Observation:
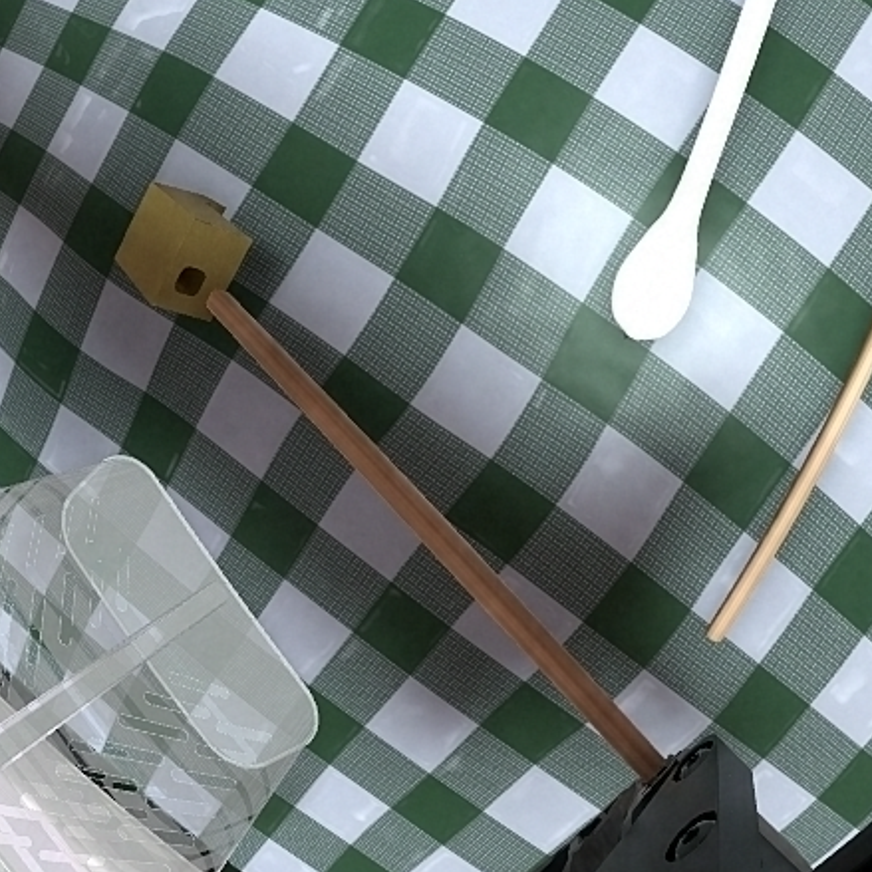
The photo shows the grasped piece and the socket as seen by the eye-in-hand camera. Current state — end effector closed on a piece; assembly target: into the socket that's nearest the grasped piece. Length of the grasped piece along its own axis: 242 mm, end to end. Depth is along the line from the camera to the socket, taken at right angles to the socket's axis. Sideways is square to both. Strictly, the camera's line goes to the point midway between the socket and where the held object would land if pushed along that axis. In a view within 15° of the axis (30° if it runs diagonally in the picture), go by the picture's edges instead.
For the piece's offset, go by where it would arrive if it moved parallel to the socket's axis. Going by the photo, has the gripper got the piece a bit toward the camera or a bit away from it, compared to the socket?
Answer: A bit toward the camera, 3.8 mm.
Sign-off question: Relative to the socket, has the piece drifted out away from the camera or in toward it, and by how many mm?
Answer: In toward the camera, 3.8 mm
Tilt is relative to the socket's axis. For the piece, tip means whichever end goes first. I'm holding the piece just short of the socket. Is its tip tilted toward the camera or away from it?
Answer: Toward the camera.
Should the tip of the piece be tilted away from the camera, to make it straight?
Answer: Yes
